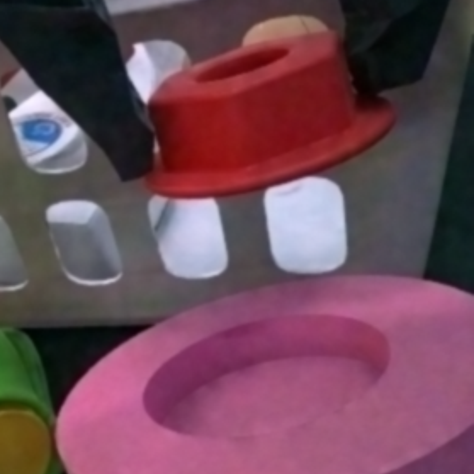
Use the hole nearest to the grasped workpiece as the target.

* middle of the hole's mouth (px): (259, 370)
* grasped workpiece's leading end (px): (262, 150)
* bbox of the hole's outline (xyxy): [142, 314, 390, 437]
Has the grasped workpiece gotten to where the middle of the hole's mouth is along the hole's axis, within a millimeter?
no
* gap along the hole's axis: 30.5 mm
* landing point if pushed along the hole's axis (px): (319, 337)
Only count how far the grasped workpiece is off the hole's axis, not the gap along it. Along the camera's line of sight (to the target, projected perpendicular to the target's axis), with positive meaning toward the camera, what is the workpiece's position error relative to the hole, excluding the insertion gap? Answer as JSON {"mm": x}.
{"mm": -6.0}
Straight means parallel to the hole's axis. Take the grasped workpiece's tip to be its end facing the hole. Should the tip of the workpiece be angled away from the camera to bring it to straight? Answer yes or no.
no
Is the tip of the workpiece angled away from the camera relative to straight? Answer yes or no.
yes
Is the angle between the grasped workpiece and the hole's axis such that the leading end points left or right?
left
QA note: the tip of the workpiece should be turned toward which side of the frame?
Right
